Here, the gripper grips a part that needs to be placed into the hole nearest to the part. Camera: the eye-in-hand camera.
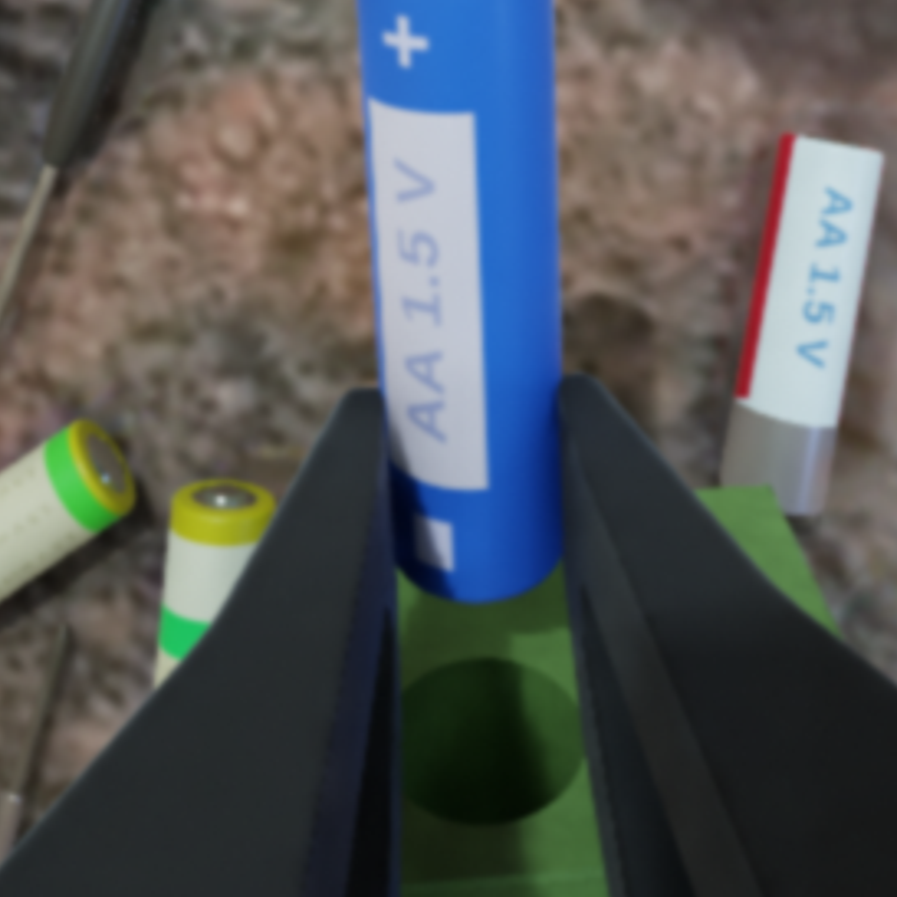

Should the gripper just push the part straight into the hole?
Yes. It's lined up and straight, so guide it straight in.
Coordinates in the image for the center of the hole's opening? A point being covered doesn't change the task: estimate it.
(483, 735)
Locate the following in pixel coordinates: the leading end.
(477, 547)
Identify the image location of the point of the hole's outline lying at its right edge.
(585, 730)
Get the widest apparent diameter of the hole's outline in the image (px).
203 px
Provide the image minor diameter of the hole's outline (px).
167 px
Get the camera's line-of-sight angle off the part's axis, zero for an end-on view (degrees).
52°
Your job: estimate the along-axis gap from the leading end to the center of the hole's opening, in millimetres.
18.5 mm
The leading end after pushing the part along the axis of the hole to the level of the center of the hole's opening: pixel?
(487, 740)
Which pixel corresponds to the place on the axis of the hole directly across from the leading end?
(473, 543)
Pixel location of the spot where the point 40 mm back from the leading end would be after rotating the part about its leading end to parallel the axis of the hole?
(452, 71)
